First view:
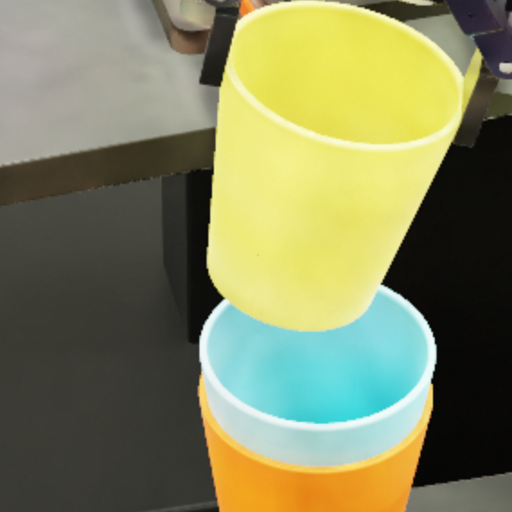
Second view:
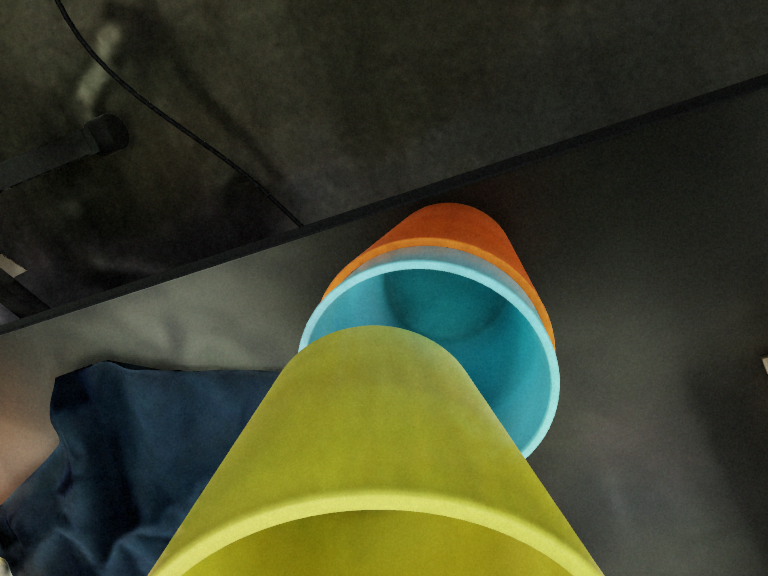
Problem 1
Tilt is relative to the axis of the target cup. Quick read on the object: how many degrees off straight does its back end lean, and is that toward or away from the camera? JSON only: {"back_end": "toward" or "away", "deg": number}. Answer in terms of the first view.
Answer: {"back_end": "away", "deg": 3}
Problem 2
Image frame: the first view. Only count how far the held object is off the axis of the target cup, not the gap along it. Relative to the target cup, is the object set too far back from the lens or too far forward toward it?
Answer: Too far back from the lens, 4 mm.
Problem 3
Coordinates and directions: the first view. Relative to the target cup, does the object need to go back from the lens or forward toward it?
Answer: Forward toward the lens, 4 mm.
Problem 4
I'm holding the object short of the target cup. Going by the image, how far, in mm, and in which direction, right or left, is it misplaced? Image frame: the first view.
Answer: 10 mm, left
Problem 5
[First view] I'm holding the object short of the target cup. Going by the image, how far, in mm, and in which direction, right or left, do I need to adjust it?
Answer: 10 mm, right
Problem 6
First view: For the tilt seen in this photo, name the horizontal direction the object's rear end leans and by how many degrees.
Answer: Right, 11°
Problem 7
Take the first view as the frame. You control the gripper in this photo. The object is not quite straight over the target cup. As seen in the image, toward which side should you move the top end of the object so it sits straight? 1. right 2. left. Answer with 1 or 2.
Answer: 2
